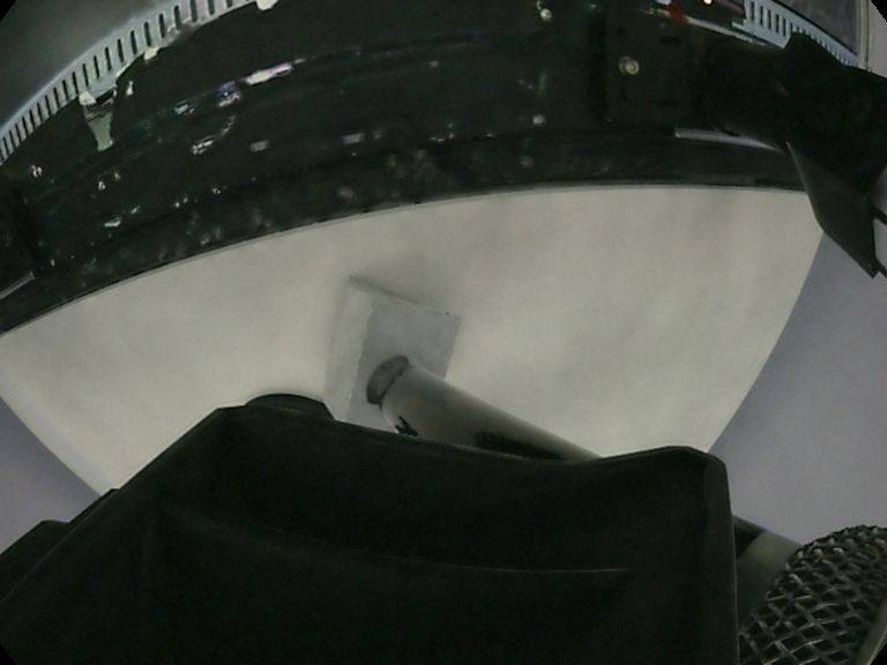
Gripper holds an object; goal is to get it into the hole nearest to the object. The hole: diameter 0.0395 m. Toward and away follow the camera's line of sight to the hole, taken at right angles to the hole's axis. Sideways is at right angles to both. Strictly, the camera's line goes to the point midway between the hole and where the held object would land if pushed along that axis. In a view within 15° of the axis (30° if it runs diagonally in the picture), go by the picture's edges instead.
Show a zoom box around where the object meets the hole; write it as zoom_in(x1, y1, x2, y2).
zoom_in(300, 320, 550, 570)
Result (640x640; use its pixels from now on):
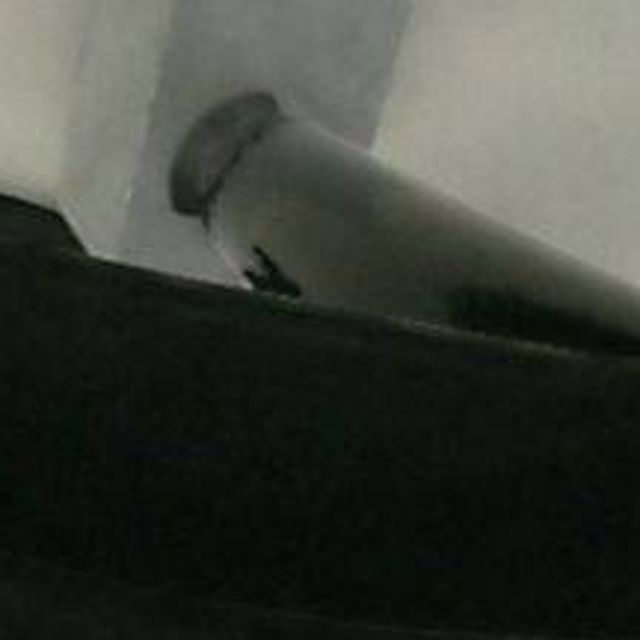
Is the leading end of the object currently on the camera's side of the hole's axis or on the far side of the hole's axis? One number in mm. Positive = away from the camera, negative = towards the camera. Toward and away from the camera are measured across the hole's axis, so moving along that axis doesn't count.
4.1
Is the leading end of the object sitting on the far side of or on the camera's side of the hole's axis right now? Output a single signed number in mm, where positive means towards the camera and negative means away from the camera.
-4.1
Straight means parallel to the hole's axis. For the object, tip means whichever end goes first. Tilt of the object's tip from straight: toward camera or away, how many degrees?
Away, 15°
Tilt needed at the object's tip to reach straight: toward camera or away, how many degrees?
Toward, 15°
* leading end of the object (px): [275, 192]
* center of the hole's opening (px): [251, 175]
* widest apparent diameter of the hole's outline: 174 px
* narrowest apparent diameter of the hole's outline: 147 px
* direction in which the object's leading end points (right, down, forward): [-0.35, -0.07, 0.93]
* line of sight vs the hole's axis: 33 degrees
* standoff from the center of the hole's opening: 5.8 mm
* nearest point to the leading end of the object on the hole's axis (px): [262, 184]
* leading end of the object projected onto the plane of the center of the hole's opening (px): [263, 183]
